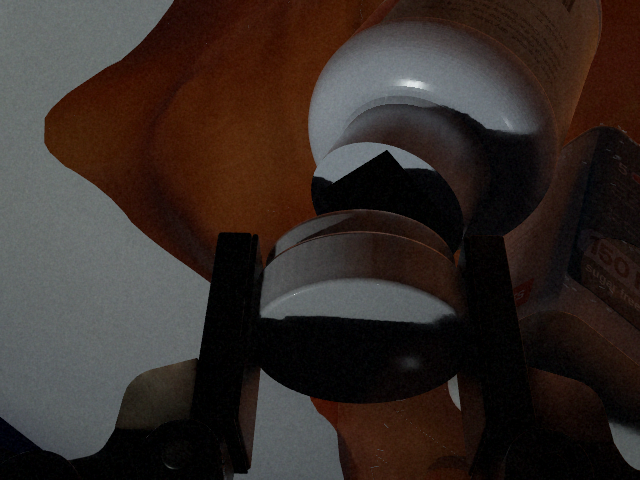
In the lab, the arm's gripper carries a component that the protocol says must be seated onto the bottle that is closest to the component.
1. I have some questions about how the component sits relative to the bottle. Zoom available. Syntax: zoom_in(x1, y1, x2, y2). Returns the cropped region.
zoom_in(260, 80, 600, 420)
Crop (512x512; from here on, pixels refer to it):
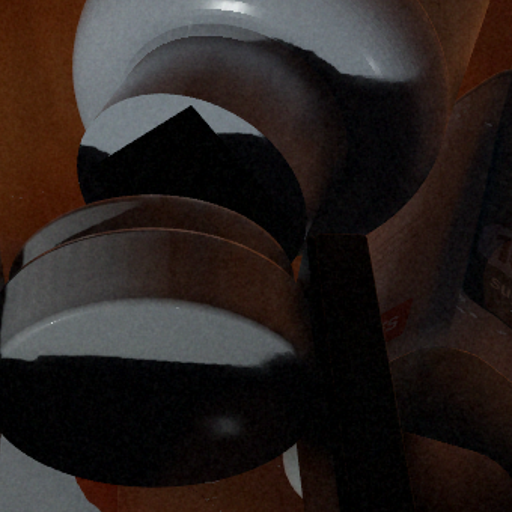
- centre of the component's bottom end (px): (150, 294)
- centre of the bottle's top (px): (187, 198)
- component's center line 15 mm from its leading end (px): (150, 393)
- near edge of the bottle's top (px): (236, 113)
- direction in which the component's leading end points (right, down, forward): [0.04, -0.75, 0.66]
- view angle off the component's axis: 51°
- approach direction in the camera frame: [0.42, -0.62, 0.66]
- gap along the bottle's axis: 12.0 mm
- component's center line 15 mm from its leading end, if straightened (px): (101, 377)

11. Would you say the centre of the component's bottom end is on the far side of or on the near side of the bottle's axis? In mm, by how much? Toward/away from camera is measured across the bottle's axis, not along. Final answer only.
far side, 6.2 mm

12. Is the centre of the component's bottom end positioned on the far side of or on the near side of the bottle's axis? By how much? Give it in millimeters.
far side, 6.2 mm

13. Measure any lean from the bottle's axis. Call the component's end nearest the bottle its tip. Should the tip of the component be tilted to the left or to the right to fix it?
The tip should be tilted to the right.

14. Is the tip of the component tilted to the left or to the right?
The tip is tilted to the left.
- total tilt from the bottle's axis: 23°
